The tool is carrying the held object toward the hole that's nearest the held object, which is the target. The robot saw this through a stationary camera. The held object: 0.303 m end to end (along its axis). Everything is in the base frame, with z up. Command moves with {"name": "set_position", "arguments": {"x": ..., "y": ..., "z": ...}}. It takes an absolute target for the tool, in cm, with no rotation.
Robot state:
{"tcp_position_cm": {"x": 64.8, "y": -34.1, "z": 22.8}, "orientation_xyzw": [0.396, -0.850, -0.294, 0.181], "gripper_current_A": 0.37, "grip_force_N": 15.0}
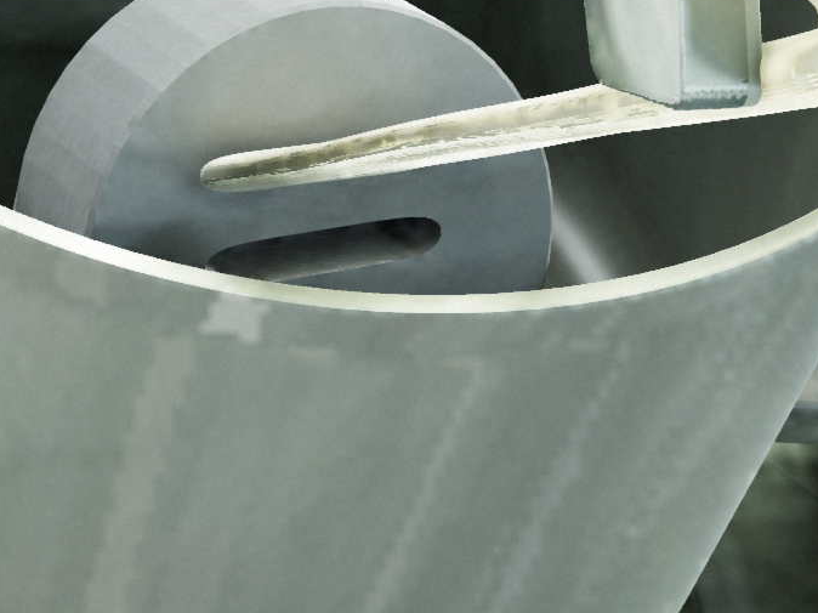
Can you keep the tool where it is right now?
{"name": "set_position", "arguments": {"x": 64.8, "y": -34.1, "z": 22.8}}

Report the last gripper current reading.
0.37 A
